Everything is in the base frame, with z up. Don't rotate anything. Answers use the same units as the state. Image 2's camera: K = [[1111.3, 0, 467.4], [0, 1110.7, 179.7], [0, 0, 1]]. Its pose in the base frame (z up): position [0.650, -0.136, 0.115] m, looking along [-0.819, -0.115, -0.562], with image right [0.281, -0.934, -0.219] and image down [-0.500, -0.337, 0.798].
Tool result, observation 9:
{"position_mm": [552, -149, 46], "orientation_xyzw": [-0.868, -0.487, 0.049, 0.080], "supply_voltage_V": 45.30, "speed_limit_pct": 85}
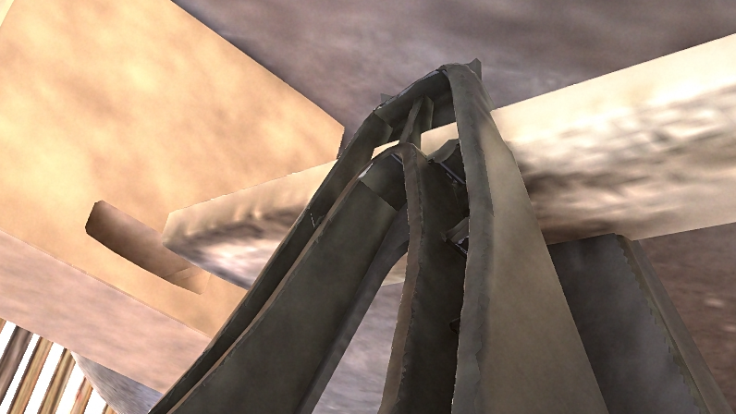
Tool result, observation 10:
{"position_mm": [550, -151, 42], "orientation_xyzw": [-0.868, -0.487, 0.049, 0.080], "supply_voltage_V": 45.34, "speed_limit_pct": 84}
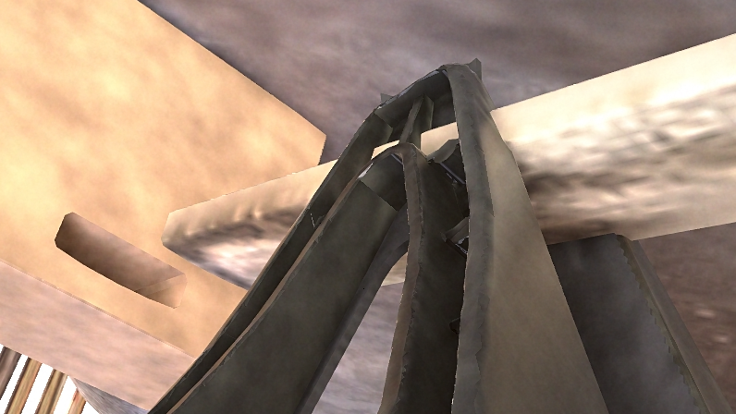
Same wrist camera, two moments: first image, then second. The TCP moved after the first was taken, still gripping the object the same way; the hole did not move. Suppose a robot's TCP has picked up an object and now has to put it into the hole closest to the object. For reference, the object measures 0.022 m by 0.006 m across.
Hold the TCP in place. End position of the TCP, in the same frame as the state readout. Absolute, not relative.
[550, -151, 42]
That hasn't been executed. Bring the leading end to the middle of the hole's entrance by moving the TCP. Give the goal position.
[529, -135, 38]
